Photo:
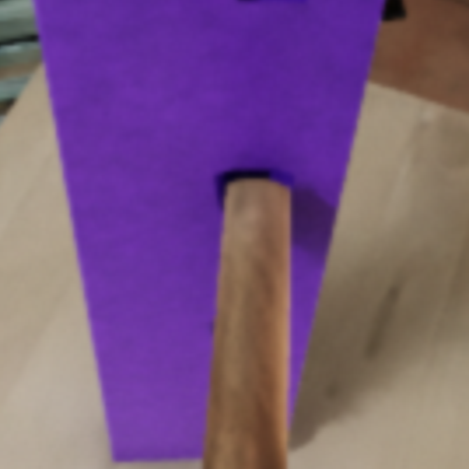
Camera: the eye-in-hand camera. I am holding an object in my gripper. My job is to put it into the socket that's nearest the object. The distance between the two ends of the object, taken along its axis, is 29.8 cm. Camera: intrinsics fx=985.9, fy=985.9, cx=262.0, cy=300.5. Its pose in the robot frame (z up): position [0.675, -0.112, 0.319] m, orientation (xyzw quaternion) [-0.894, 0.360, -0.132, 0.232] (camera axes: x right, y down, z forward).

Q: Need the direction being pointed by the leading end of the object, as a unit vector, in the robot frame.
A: [0.73, 0.68, 0.00]
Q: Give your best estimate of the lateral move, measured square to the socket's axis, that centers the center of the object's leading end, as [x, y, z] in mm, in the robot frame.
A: [-0.3, 0.3, -2.5]
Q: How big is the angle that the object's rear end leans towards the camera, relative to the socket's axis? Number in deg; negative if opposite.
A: 0
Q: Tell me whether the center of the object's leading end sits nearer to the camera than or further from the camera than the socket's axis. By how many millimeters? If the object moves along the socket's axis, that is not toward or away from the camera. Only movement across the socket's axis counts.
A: Nearer, 2 mm
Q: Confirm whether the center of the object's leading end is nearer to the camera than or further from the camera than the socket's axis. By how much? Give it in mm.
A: Nearer, 2 mm
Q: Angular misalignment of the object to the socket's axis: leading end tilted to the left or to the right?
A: Right
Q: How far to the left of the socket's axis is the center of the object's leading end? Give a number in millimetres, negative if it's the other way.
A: -1
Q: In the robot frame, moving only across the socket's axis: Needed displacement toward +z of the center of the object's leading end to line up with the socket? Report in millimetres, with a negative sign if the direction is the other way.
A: -3
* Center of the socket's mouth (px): (253, 192)
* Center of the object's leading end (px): (256, 197)
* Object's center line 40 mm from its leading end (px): (248, 370)
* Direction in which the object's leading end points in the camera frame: [0.04, -0.86, 0.51]
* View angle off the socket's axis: 53 degrees
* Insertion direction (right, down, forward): [-0.06, -0.86, 0.51]
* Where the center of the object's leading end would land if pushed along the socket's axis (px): (256, 185)
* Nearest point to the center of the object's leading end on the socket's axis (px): (254, 204)
